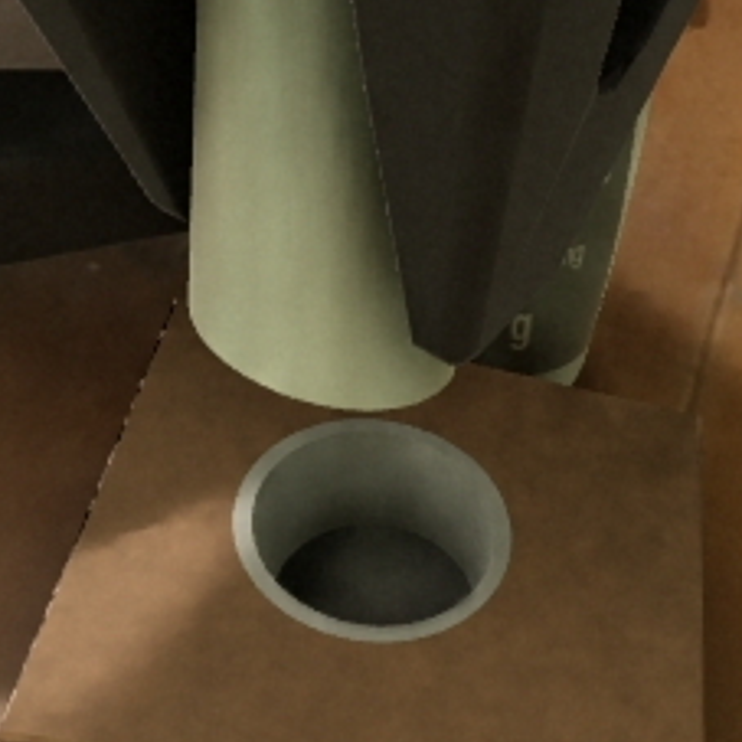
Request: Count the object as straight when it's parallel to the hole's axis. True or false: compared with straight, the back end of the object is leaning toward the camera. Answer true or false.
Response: false

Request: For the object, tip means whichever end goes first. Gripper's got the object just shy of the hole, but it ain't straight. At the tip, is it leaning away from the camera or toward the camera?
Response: Toward

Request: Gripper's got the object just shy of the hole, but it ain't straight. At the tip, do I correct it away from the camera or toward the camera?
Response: Away

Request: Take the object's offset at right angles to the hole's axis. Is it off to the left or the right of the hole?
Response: left

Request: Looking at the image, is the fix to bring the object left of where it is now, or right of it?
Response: The fix is to bring it right.

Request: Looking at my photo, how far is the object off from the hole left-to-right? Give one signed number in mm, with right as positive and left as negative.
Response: -3.5 mm

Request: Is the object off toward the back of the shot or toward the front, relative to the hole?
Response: Toward the front

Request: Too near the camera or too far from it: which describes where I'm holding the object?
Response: Too near the camera.

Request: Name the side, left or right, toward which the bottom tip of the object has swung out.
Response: left

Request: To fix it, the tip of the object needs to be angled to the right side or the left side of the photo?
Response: It needs to be angled to the right side.

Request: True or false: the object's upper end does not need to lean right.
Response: true
